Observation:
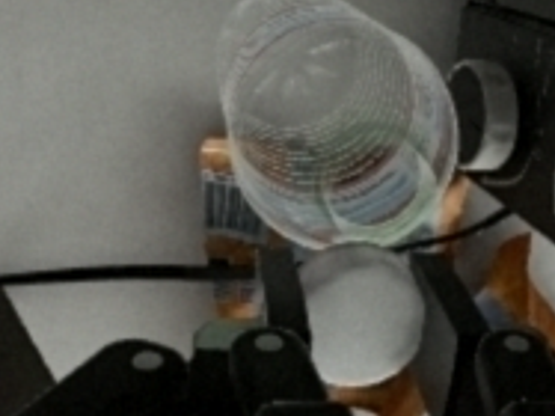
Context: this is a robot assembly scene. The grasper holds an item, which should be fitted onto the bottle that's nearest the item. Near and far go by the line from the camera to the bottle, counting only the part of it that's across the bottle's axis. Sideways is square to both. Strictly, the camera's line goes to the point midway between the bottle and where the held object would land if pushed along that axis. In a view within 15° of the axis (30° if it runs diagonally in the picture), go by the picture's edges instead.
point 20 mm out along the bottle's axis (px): (394, 213)
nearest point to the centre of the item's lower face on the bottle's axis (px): (404, 229)
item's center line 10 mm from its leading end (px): (358, 327)
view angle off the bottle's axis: 23°
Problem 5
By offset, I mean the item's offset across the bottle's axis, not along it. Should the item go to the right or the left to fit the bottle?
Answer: It should go to the right.
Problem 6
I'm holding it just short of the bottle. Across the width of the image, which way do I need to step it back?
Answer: To the right.
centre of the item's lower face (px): (350, 303)
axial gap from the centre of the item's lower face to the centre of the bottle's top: 28.6 mm
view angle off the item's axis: 30°
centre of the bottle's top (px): (374, 182)
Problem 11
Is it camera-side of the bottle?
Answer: No.
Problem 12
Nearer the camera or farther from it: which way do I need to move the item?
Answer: Nearer the camera.
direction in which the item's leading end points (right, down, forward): [0.00, -0.34, 0.94]
